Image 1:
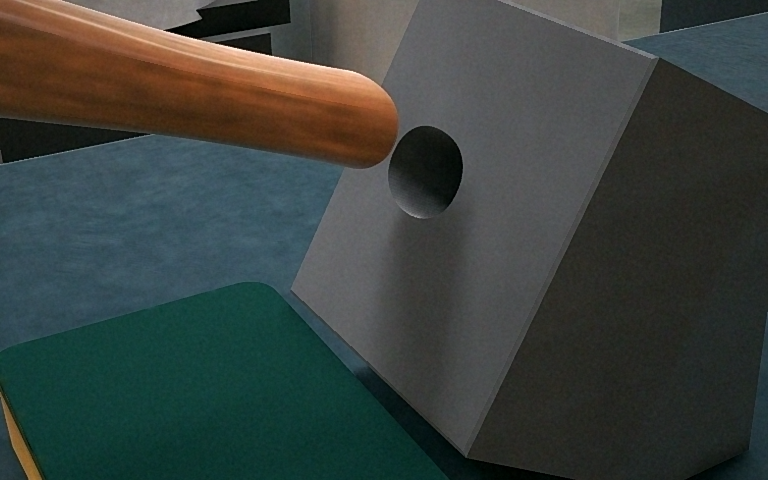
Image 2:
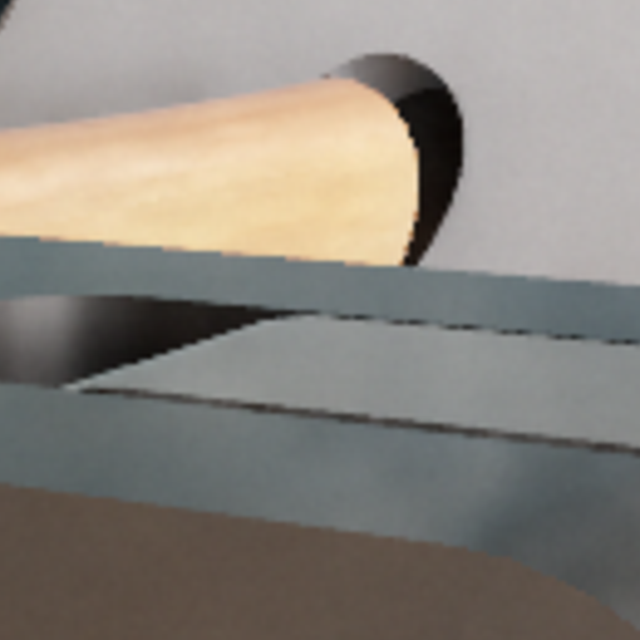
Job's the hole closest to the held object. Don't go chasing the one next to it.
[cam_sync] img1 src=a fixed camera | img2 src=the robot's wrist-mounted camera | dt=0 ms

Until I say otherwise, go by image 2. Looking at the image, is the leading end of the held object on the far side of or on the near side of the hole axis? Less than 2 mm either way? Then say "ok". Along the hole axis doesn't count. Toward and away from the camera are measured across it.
Near side
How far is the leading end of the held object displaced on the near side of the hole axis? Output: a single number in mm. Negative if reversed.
5.4
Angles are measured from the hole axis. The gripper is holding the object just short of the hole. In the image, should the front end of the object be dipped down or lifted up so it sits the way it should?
down
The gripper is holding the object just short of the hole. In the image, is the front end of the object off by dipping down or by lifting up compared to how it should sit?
up
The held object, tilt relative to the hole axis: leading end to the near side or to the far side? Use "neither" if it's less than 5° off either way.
Near side
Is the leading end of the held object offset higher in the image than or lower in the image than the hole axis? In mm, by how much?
Lower, 4.3 mm
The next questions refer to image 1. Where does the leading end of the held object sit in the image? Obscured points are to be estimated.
(355, 120)
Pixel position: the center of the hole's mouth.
(423, 171)
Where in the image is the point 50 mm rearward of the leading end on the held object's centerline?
(181, 87)
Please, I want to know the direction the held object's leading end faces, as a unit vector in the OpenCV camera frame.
[0.64, 0.05, 0.76]
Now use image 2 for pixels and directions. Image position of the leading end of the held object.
(322, 215)
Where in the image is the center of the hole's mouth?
(354, 183)
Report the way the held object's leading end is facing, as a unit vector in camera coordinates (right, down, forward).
[0.51, 0.04, 0.86]
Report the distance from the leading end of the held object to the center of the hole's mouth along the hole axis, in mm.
25.7 mm
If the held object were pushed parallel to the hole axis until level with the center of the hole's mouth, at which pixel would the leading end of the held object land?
(385, 239)
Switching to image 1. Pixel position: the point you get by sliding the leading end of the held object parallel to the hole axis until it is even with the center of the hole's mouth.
(442, 153)
